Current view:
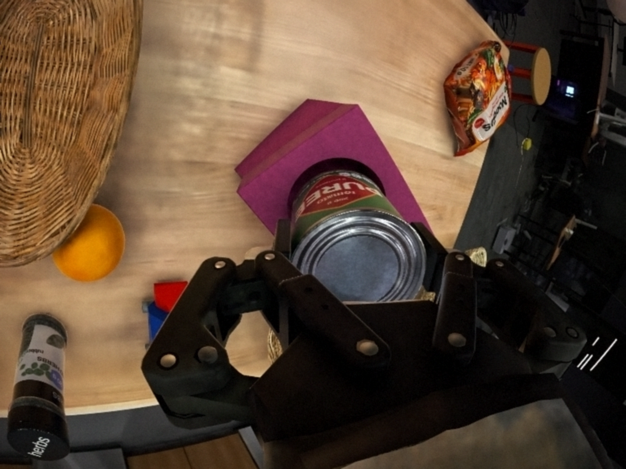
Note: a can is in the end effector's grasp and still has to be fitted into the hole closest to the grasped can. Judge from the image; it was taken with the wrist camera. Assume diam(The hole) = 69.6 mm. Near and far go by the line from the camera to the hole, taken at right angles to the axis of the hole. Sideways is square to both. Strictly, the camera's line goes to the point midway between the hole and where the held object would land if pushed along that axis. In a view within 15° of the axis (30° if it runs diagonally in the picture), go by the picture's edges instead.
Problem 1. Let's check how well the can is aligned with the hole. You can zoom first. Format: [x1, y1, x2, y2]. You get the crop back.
[250, 120, 450, 320]
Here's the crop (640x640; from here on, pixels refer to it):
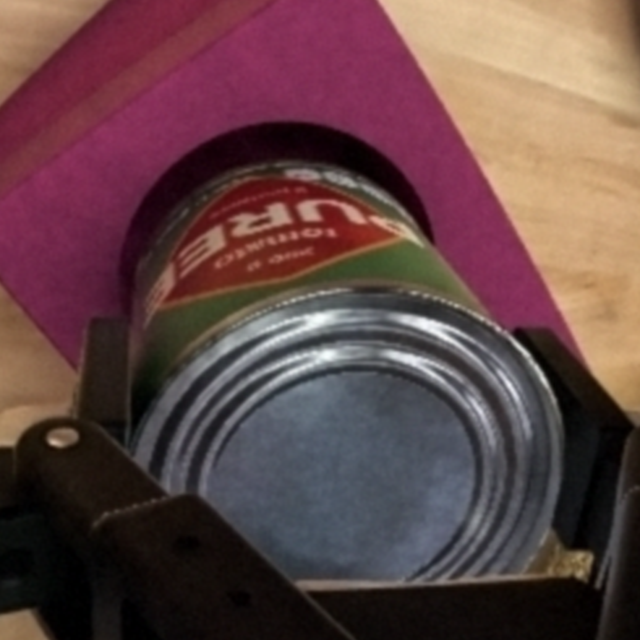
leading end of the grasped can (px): [286, 309]
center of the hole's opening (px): [281, 281]
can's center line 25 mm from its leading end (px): [302, 358]
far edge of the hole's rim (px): [346, 405]
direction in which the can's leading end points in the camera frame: [-0.05, -0.42, 0.91]
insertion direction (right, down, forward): [-0.11, -0.41, 0.90]
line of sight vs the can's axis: 23°
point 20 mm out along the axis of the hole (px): [300, 315]
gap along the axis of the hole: 2.7 mm
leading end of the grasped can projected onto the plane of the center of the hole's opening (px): [284, 305]
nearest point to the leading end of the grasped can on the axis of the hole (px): [283, 285]
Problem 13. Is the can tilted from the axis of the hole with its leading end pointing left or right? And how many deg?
3° right
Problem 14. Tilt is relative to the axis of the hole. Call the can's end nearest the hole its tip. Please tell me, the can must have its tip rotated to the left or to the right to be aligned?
To the left.
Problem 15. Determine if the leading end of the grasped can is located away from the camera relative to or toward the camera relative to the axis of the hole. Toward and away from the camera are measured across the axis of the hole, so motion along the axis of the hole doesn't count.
away
